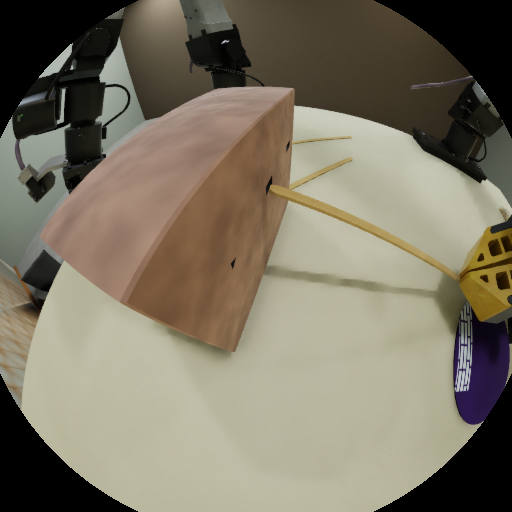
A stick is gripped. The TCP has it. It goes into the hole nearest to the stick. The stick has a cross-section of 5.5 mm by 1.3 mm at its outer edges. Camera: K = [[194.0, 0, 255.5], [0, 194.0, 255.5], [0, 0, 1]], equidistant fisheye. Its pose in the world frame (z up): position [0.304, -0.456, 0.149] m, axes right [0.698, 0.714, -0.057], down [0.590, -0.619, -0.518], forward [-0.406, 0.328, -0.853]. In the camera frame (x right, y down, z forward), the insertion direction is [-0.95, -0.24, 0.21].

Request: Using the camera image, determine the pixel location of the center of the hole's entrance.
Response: (269, 184)
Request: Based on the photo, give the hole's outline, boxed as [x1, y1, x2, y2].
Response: [266, 175, 271, 194]
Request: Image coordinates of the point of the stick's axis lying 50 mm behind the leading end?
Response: (379, 232)
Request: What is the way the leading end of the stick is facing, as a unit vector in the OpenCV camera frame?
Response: [-0.95, -0.29, -0.07]
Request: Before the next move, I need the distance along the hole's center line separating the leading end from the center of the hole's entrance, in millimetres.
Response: 2.3 mm
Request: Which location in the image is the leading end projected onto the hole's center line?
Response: (274, 185)
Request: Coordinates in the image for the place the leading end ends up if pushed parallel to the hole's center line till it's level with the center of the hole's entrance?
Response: (263, 187)
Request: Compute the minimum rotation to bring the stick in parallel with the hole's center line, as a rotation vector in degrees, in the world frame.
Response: [7, -14, -6]
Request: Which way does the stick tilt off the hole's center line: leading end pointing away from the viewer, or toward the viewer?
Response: Toward
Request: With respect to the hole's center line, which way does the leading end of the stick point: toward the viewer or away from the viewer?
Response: Toward
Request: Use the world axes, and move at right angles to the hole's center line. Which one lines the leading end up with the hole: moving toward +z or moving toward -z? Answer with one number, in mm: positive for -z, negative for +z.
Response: 4.7
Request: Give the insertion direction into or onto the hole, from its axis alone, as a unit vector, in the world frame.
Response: [-0.89, -0.45, 0.00]
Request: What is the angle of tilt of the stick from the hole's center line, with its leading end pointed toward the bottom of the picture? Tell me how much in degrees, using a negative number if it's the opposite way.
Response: -8
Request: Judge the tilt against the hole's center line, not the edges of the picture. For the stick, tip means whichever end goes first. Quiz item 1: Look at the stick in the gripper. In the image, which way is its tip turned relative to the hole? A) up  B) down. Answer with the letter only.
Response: A
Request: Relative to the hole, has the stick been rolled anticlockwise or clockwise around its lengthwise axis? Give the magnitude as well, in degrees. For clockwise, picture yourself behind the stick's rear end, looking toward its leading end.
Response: Can't tell exactly from this view: somewhere between 35° clockwise and 3° clockwise. A closer look or another angle would help.
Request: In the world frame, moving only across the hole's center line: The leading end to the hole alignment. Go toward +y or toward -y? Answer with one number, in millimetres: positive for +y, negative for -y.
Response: 6.8
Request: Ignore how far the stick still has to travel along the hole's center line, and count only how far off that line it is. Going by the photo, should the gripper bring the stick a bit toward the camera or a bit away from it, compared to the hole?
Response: A bit away from the camera, 8.9 mm.
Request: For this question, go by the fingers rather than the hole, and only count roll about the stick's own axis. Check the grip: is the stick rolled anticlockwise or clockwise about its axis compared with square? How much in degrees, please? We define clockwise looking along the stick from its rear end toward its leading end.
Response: Hard to tell from this view: probably between 28° clockwise and 4° anticlockwise. I'd look again from closer, or from another side.
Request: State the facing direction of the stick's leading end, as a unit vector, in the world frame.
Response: [-0.81, -0.52, 0.27]
